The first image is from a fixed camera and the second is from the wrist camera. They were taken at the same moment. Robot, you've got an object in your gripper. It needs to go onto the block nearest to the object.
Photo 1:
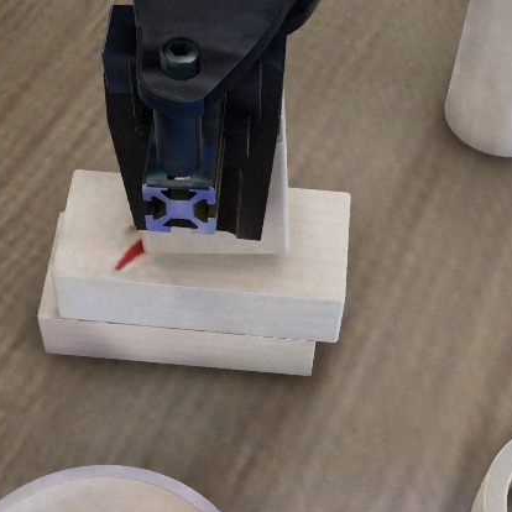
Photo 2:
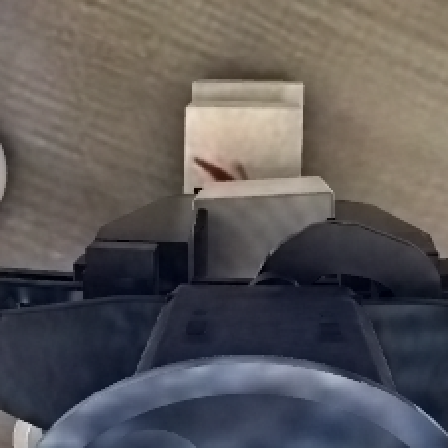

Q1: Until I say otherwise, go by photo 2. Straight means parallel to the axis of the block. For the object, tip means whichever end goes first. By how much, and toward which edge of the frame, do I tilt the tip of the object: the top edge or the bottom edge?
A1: 5.0° toward the top edge
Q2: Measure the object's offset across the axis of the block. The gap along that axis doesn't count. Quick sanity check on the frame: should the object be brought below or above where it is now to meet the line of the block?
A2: Above
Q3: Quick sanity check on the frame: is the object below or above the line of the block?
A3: Below
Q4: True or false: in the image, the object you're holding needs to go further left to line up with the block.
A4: True
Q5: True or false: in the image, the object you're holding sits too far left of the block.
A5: False
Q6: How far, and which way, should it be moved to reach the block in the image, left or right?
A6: 5 mm left
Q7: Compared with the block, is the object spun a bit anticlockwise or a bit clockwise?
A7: anticlockwise
